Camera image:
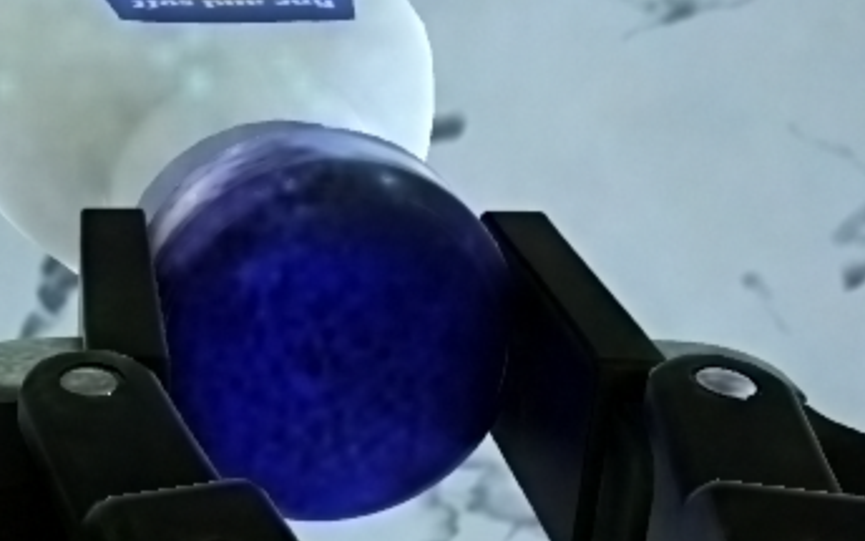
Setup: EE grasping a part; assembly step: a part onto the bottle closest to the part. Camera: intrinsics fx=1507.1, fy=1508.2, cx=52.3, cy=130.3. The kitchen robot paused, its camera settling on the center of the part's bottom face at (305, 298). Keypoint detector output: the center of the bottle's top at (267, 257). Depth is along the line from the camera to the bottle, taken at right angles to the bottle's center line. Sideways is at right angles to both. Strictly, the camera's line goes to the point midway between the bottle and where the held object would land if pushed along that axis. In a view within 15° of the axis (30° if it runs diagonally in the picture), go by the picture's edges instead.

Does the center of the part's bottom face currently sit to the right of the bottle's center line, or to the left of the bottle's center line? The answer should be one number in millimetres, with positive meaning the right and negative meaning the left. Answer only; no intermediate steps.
2
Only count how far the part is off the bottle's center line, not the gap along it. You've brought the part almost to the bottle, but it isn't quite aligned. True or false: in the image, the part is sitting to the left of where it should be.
False
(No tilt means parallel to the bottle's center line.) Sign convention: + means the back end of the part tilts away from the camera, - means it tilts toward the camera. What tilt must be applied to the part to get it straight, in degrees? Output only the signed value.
+7.9
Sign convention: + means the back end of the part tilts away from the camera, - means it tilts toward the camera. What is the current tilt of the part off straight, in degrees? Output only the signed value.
-7.9
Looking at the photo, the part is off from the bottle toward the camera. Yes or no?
Yes
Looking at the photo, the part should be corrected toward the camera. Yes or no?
No
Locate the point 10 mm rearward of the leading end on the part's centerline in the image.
(322, 332)
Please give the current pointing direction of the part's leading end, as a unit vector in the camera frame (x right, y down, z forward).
[-0.02, -0.26, 0.97]
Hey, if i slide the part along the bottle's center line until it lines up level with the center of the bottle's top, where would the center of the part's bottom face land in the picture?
(274, 234)
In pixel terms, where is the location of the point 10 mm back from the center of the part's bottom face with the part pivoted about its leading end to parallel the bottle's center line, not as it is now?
(326, 343)
